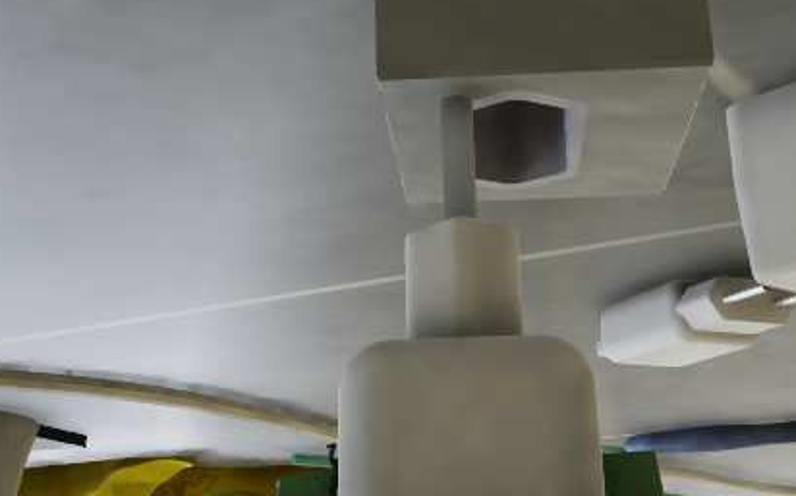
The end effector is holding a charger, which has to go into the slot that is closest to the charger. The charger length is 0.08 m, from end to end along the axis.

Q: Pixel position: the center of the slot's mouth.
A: (513, 145)
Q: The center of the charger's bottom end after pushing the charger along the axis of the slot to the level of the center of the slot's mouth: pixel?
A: (457, 121)
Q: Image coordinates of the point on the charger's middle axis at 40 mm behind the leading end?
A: (470, 449)
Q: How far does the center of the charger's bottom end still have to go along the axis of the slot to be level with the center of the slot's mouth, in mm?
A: 1.8 mm
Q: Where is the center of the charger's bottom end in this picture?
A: (457, 134)
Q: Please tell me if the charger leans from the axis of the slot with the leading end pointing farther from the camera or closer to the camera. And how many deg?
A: farther, 6 degrees
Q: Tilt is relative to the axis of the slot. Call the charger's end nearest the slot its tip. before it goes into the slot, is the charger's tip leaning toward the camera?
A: no
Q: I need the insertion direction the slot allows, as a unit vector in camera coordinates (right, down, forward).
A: [-0.02, -0.93, 0.36]
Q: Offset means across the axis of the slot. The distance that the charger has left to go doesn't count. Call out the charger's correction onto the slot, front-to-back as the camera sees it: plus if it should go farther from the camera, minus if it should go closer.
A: +10.3 mm
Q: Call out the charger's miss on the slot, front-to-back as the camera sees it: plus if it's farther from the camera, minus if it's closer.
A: -10.3 mm
